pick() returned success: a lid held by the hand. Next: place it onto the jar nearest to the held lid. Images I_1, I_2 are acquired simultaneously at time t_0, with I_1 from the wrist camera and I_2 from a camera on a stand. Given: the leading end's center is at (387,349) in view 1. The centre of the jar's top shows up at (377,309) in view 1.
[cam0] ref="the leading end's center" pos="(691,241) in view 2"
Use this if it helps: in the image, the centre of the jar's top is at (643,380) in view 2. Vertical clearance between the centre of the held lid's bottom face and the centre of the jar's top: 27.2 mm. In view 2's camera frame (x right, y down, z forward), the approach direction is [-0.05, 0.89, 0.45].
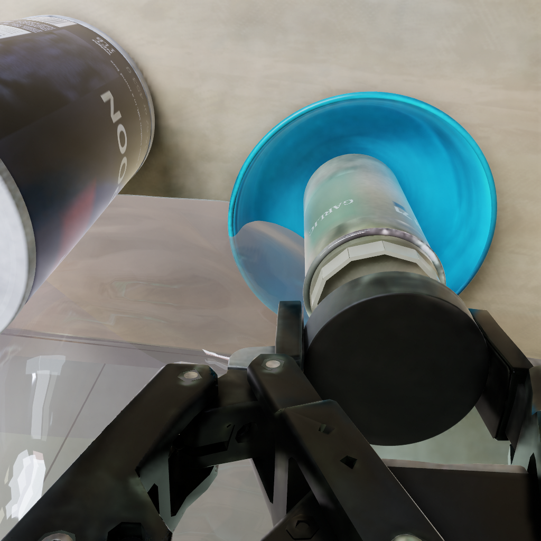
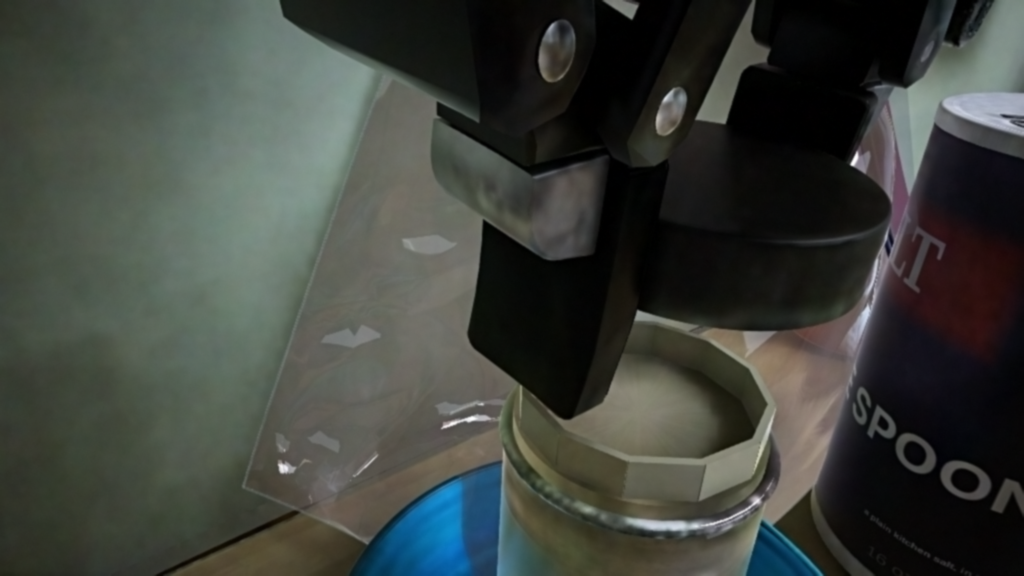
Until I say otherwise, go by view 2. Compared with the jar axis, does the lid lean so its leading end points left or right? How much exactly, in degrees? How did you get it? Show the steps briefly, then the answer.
Leading end at (691,241)
10 mm back along its center line: (706,180)
If it were straight, that would be at (702,179)
The difference has a component of 4.0 px right
At about 6.99 px/mm, that's 4.0 / 6.99 = 0.6 mm
Its back end leans asin(0.6 / 10) = 3° that way, so its leading end points left
Answer: Left, 3°
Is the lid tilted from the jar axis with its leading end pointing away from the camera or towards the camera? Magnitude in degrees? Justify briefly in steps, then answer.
If it were straight, the lid would be seen about 69° from end-on
It's seen about 66° from end-on
Its back end leans 69 - 66 = 3° towards the camera, so its leading end points away from the camera
Answer: Away, 3°
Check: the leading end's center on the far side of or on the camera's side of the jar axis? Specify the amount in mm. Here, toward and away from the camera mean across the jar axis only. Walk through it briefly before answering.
View 2: leading end at (691,241), jar at (643,380)
View 1: leading end at (387,349), jar at (377,309)
Let g be the gap along the axis, d the offset away from view 2's camera, and s the offset to the right in view 2
s ≈ 3.8 mm
In view 2 it looks 22.3 mm out along the axis: 0.84 g + 0.55 d - 0.01 s = 22.3
In view 1 it looks -0.1 mm across the axis (right is positive): -0.98 d - 0.22 s = -0.1
Solving: g = 27.1 mm, d = -0.8 mm
Answer: Camera's side, 0.8 mm
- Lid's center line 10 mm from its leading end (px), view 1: (393,370)
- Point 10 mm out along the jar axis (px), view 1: (381,326)
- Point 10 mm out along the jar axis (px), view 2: (651,330)
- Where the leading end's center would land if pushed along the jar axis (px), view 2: (665,387)
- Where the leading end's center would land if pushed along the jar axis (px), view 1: (375,299)
